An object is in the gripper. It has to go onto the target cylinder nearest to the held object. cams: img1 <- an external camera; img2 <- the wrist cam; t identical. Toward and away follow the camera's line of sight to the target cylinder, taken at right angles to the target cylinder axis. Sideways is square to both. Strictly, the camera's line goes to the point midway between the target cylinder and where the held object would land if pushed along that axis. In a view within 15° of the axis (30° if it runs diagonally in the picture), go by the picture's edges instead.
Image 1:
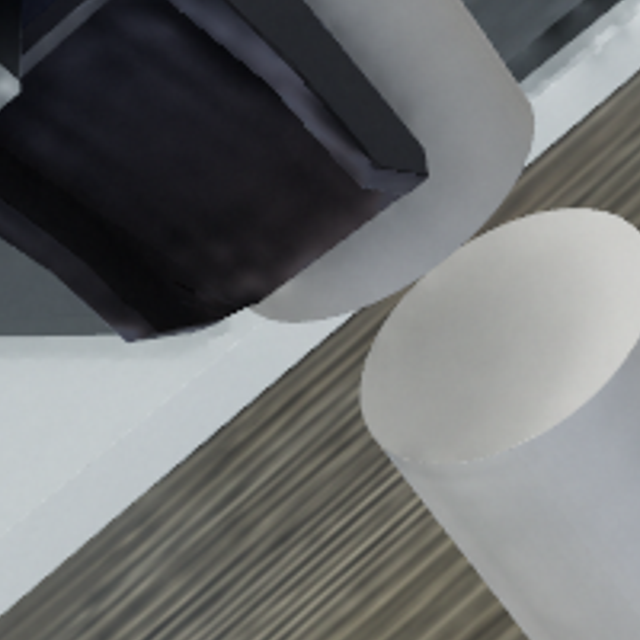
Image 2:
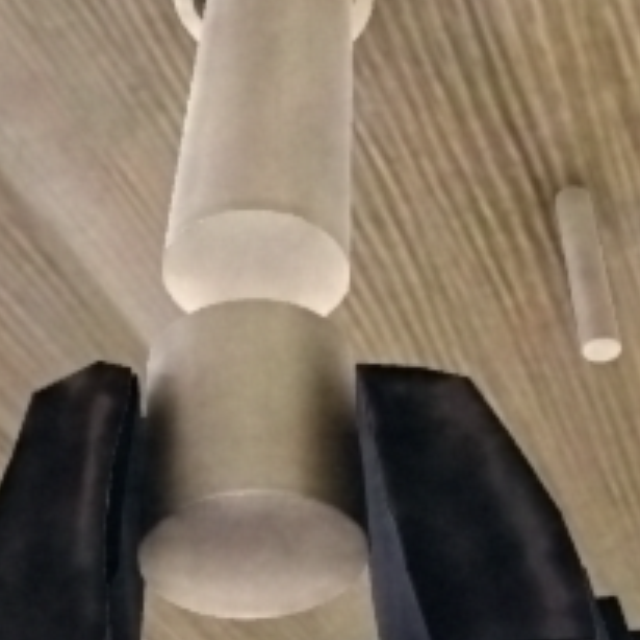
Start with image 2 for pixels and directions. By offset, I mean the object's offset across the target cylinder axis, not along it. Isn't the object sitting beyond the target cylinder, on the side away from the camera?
No

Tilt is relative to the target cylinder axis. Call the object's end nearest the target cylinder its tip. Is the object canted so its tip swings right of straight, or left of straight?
Left

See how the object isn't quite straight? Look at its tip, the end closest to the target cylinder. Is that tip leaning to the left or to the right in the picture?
Left
